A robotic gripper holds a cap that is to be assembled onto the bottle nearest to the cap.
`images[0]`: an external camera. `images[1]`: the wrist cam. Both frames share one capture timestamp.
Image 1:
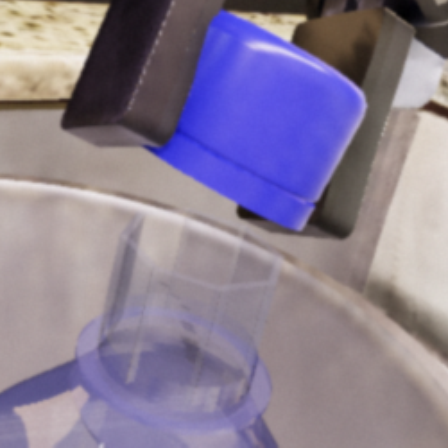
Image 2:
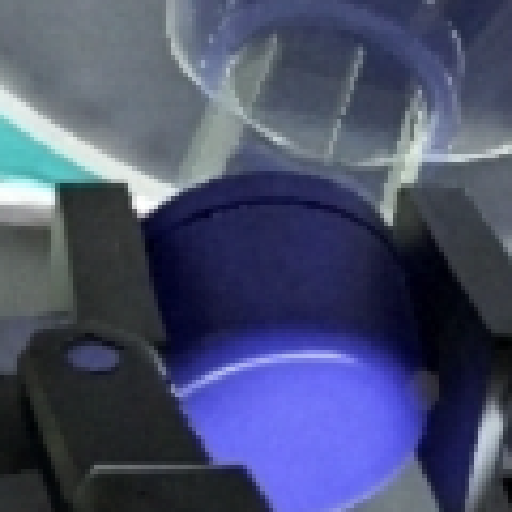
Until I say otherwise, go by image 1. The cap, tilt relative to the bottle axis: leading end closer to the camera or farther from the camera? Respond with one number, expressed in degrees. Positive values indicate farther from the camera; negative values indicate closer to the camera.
-16
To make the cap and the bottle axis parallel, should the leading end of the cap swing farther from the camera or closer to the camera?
farther
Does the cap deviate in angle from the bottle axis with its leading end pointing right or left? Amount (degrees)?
left, 15°
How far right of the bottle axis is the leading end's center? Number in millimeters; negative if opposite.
-1.6
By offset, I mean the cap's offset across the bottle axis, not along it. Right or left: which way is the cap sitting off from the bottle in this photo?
left
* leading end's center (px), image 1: (209, 176)
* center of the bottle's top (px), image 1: (203, 245)
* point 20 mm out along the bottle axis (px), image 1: (233, 125)
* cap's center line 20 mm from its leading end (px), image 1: (274, 61)
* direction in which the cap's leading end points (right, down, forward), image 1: [-0.49, 0.87, 0.03]
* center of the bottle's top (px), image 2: (283, 226)
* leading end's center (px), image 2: (253, 283)
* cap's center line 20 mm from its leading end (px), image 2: (276, 426)
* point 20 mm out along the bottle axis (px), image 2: (234, 361)
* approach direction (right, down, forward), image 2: [0.37, -0.65, 0.66]
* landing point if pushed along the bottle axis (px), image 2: (279, 213)
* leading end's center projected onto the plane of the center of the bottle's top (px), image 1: (194, 239)
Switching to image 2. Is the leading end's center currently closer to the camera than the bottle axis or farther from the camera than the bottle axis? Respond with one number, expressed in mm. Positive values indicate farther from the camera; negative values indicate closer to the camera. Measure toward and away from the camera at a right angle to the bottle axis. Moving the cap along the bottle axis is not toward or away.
-1.8
